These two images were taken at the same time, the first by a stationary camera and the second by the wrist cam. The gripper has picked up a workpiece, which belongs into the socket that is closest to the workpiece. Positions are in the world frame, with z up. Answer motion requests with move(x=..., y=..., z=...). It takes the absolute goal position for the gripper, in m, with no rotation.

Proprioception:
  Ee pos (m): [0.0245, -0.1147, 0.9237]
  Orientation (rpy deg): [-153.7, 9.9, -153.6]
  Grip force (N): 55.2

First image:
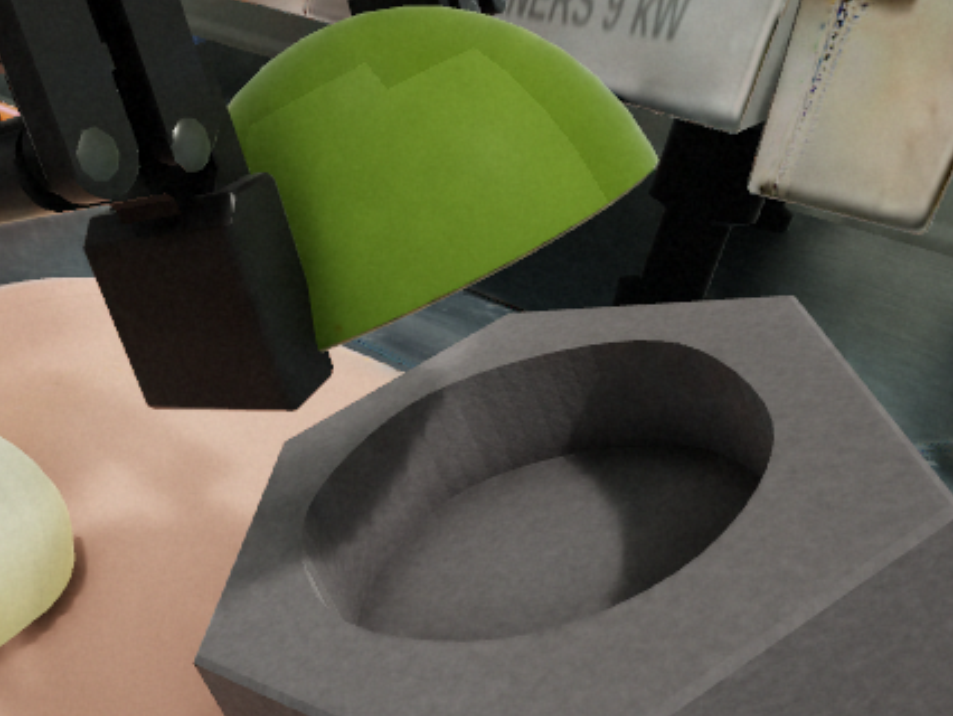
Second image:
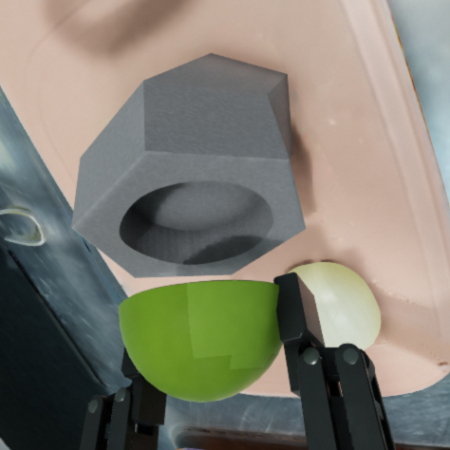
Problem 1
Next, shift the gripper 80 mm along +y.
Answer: move(x=0.0245, y=-0.0347, z=0.9237)
